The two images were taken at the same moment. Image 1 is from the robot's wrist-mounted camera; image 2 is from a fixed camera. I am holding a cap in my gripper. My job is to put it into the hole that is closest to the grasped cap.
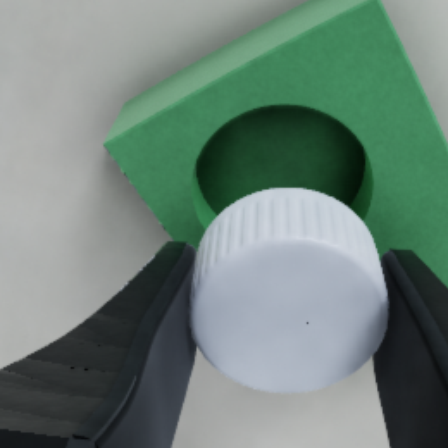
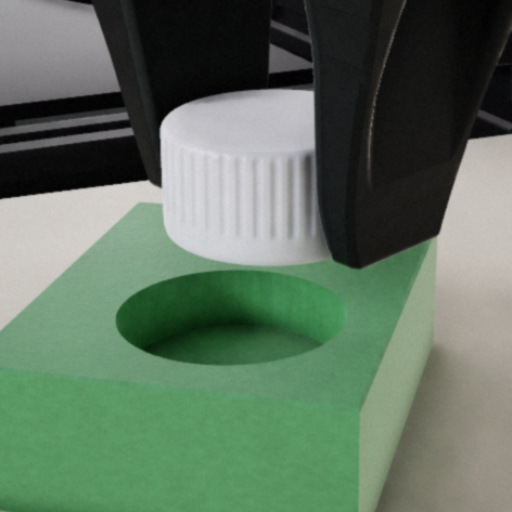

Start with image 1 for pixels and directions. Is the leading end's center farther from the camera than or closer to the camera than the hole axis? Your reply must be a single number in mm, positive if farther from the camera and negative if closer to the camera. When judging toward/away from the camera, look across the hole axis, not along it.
10.4

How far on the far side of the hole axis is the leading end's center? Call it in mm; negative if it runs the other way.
10.4

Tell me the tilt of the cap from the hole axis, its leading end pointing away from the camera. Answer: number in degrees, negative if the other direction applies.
1
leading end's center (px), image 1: [286, 267]
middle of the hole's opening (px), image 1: [282, 190]
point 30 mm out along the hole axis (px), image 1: [290, 274]
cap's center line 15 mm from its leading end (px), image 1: [289, 313]
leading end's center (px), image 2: [272, 223]
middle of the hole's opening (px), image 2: [231, 313]
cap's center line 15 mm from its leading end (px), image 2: [271, 136]
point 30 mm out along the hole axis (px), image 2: [226, 136]
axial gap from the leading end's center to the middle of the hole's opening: 12.8 mm
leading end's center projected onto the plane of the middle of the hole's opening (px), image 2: [273, 294]
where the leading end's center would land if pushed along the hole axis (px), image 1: [283, 233]
